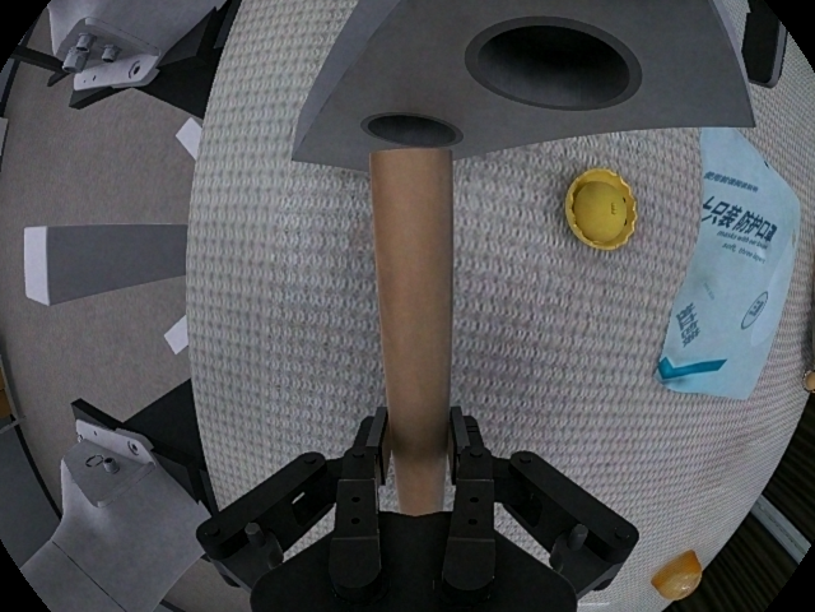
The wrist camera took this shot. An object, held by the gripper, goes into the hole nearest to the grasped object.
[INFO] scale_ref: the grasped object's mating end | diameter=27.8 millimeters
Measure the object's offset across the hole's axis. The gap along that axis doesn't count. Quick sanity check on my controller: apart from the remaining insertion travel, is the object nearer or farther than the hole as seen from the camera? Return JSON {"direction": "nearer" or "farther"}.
{"direction": "farther"}
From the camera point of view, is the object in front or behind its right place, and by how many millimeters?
Behind, 5 mm
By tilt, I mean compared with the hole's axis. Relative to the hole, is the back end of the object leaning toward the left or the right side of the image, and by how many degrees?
Toward the right side, 9 degrees
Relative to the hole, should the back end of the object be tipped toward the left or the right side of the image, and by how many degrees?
Toward the left side, 9 degrees
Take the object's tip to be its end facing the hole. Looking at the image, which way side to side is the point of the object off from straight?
Left
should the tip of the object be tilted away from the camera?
yes
